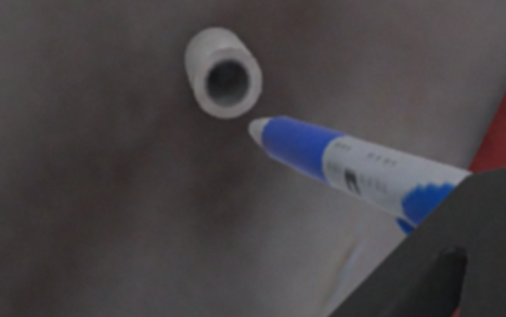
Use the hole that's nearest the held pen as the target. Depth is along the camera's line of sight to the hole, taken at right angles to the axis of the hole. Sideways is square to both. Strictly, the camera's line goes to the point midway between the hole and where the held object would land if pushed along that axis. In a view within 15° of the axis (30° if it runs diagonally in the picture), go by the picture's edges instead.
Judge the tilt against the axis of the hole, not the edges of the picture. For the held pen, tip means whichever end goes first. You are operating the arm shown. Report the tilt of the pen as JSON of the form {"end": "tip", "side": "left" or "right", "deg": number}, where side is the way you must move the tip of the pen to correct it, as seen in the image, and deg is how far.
{"end": "tip", "side": "right", "deg": 11}
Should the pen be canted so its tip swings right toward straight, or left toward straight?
Right
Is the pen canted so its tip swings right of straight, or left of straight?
Left
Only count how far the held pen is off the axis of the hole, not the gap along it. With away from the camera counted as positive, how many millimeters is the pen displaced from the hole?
8.2 mm
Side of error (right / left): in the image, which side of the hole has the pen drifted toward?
Right
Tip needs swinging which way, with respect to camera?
Toward the camera.
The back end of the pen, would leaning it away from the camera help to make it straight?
Yes
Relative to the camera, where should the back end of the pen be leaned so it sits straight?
Away from the camera
